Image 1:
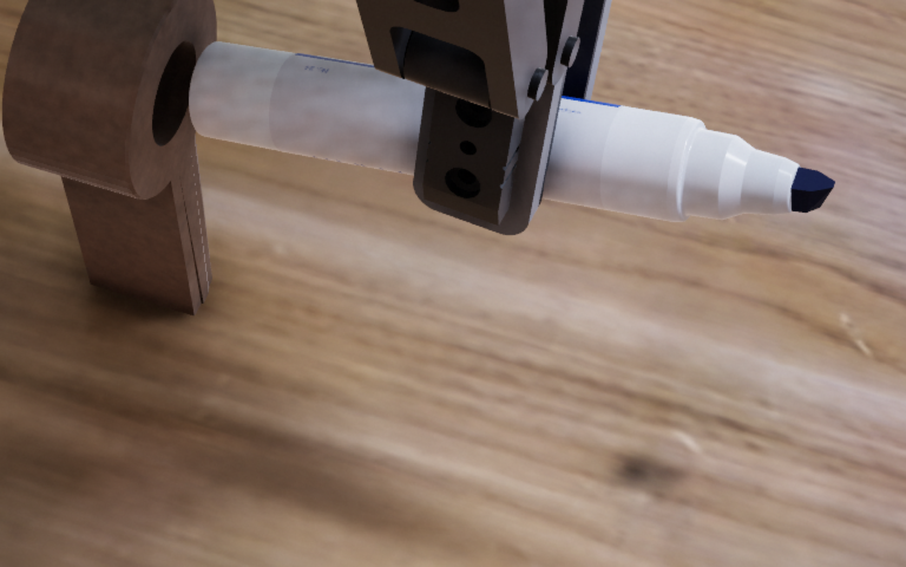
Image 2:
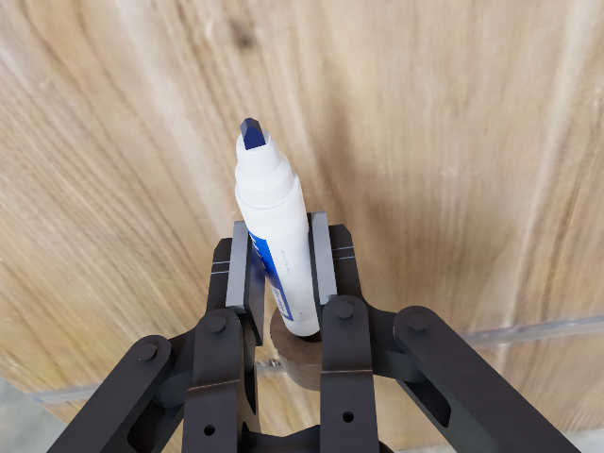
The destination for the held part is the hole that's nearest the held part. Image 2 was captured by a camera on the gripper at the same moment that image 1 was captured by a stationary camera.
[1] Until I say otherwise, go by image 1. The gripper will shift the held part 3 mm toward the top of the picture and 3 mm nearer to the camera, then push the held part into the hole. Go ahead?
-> No. That move goes the wrong way. Swing the held part's rear end 5.5° toward the bottom of the picture and 9.7° further from the camera, pivoting on its leading end. Move the held part 3 mm toward the bottom of the picture and 3 mm nearer to the camera. Then guide it straight in.
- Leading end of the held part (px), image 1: (211, 88)
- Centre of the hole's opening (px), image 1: (174, 93)
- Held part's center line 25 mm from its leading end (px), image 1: (331, 109)
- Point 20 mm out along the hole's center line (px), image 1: (273, 121)
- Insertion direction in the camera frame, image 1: [-0.95, -0.28, 0.16]
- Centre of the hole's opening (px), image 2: (315, 322)
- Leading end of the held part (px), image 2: (304, 316)
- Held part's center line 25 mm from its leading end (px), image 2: (297, 292)
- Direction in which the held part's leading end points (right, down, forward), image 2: [0.12, 0.54, 0.83]
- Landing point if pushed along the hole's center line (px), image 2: (307, 323)
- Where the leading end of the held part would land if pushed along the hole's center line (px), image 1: (182, 80)
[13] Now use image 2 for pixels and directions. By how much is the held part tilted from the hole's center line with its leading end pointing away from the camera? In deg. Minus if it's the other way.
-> +11.1
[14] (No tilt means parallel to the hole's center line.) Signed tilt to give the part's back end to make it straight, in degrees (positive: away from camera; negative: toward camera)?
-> +11.1°
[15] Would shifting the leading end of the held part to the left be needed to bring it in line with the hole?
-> No
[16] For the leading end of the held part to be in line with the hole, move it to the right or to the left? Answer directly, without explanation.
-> Right
